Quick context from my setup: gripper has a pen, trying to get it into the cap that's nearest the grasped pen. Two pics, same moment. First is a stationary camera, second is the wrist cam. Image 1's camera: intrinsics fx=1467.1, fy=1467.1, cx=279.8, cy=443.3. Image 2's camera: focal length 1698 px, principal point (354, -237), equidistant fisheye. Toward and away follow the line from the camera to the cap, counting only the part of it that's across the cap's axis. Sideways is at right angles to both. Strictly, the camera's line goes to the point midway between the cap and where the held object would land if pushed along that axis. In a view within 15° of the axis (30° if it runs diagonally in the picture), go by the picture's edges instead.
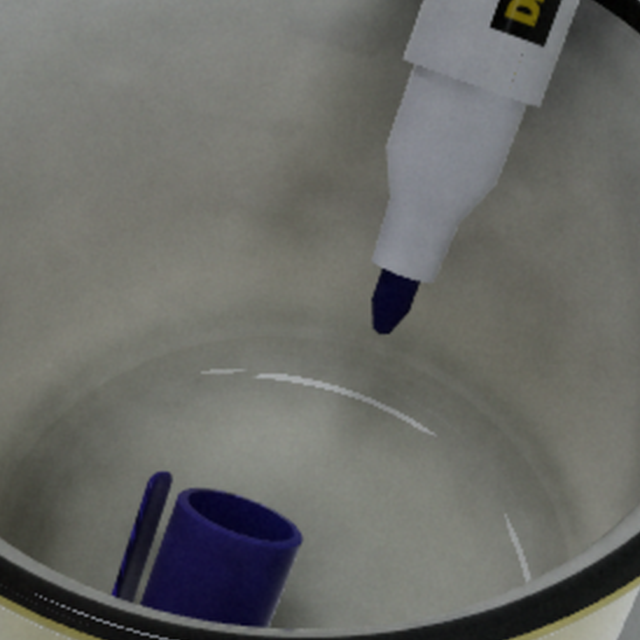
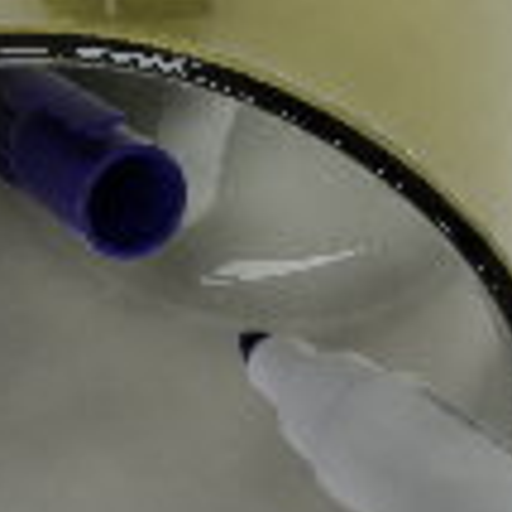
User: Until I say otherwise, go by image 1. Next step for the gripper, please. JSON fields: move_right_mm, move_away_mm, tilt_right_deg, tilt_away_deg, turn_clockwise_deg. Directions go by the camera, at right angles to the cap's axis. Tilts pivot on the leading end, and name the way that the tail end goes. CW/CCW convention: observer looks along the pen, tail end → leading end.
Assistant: {"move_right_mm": -7.5, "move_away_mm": 4.0, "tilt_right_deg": 1, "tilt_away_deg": 2, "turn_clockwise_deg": 0}

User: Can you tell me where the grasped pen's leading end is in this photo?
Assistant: (379, 334)

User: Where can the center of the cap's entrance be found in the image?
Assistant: (241, 515)

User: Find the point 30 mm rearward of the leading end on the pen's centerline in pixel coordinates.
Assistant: (476, 69)

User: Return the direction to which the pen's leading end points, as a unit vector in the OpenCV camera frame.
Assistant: [-0.32, 0.91, 0.28]

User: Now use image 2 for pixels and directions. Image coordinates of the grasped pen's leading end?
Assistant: (244, 337)

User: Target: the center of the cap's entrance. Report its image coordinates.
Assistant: (134, 203)

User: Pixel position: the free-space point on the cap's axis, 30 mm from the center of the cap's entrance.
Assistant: (252, 283)

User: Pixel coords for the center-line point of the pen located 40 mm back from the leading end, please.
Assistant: (436, 483)

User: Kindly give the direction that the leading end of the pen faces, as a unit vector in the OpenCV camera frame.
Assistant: [-0.53, -0.09, 0.85]

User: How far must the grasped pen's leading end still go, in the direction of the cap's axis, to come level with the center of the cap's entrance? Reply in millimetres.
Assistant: 26.5 mm

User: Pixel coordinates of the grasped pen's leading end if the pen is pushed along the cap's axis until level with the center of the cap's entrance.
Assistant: (142, 262)

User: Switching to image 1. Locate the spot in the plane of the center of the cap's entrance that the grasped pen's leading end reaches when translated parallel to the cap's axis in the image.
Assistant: (298, 548)

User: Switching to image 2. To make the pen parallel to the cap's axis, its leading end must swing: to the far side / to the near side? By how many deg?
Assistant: Near side, 1°

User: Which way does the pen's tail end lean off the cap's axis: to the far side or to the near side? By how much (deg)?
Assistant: Near side, 1°
